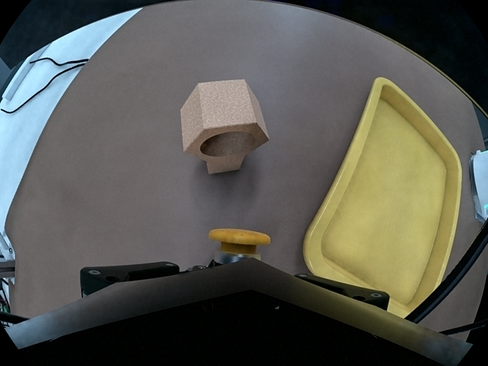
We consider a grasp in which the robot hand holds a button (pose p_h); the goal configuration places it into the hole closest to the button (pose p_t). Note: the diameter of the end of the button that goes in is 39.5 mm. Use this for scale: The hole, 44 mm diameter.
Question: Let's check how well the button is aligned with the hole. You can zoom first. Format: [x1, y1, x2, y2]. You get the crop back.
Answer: [90, 90, 330, 330]
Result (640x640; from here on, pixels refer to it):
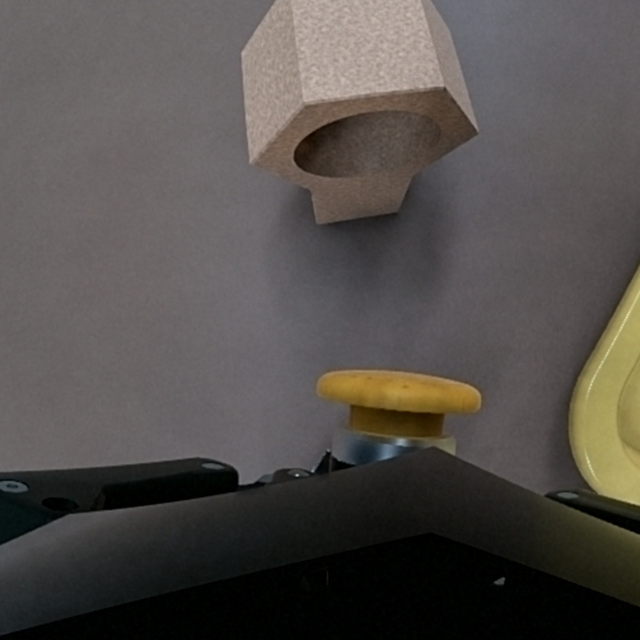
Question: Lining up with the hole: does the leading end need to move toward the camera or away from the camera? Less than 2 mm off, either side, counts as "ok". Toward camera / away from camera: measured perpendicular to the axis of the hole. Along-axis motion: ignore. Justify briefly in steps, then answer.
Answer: Leading end at (401, 372), hole at (367, 147)
Gap along the axis ≈ 64.6 mm
Pushed straight in, it lands at (354, 129)
Its miss has a component of 20.7 px toward the camera
Scale that way ≈ 1.52 px/mm
Offset = 20.7 / 1.52 = 13.6 mm
So: away
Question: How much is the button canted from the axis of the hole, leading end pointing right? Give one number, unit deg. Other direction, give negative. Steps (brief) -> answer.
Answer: Leading end at (401, 372)
10 mm back along its center line: (397, 412)
If it were straight, that would be at (409, 412)
The difference has a component of 12.1 px left
At about 4.17 px/mm, that's 12.1 / 4.17 = 2.9 mm
Its tail end leans asin(2.9 / 10) = 17° that way, so its leading end points right
So: 17
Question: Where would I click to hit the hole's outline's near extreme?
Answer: (362, 113)
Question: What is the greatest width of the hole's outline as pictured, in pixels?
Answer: 150 px
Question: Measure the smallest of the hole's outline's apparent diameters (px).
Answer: 62 px
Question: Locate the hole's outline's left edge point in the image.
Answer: (294, 162)
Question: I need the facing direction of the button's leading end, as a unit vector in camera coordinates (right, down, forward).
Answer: [0.09, -0.97, 0.22]
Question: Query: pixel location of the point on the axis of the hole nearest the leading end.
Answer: (411, 369)
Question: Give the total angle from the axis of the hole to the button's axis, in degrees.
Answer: 17°
